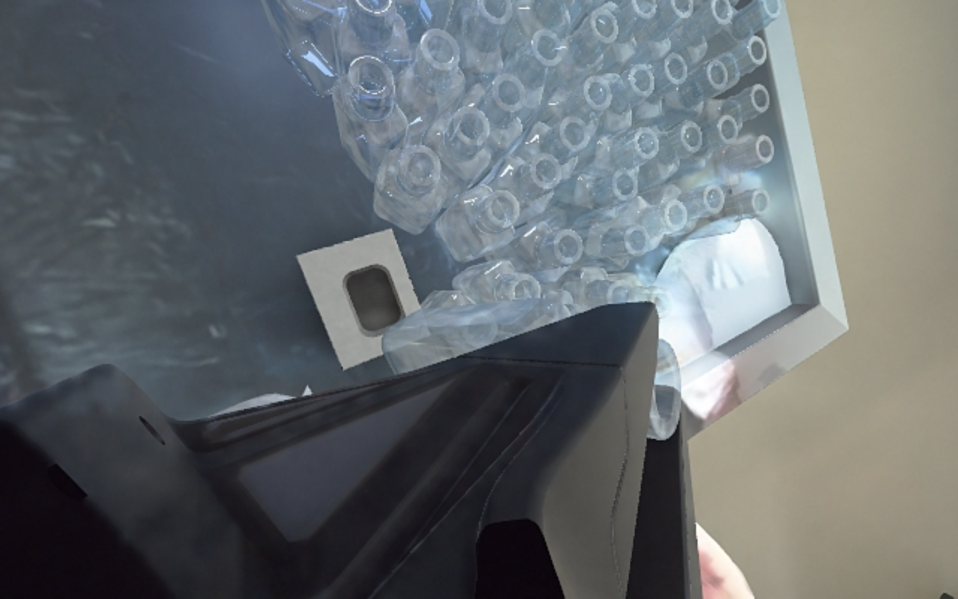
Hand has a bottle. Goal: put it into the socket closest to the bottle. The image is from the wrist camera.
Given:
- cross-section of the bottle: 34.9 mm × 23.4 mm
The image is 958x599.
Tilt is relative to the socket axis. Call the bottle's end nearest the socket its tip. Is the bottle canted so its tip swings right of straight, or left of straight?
Left

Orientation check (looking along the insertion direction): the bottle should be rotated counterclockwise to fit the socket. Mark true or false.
False

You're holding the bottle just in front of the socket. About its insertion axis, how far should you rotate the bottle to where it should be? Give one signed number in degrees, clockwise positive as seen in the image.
+7°

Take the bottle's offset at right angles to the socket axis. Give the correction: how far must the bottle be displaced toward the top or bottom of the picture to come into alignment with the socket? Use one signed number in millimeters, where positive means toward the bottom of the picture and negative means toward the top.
-20 mm

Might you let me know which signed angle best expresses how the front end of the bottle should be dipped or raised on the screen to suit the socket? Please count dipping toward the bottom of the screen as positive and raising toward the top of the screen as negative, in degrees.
-5°

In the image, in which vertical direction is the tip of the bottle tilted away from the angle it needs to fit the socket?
Down

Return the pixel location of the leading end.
(420, 360)

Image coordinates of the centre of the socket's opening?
(374, 300)

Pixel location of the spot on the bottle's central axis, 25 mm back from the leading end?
(464, 365)

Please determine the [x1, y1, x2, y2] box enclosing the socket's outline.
[342, 264, 405, 337]

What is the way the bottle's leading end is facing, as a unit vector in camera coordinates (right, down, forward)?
[-0.68, 0.07, 0.73]

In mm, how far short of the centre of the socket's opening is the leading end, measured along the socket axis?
Can't tell exactly when looking along the axis: probably 56 to 75 mm. A look from the side would help.

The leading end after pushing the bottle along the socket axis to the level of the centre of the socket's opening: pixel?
(403, 338)
